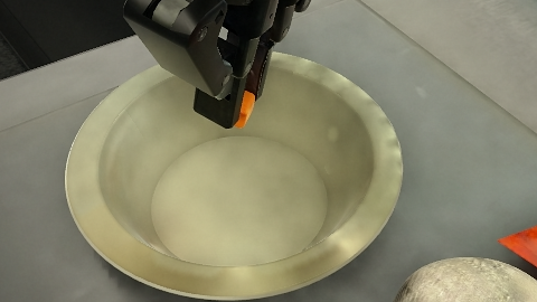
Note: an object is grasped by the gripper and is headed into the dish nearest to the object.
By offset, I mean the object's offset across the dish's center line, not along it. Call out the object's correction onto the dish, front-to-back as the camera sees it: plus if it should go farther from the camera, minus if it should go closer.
-17.5 mm
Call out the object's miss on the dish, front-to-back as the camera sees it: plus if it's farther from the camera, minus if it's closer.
+17.5 mm
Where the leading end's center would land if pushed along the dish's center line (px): (229, 126)
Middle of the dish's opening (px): (238, 151)
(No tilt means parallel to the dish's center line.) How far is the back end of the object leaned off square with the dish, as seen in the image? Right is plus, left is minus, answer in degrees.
5°
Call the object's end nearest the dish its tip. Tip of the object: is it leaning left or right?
Left.
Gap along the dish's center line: 8.9 mm
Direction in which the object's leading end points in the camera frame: [-0.16, 0.72, 0.68]
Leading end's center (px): (228, 113)
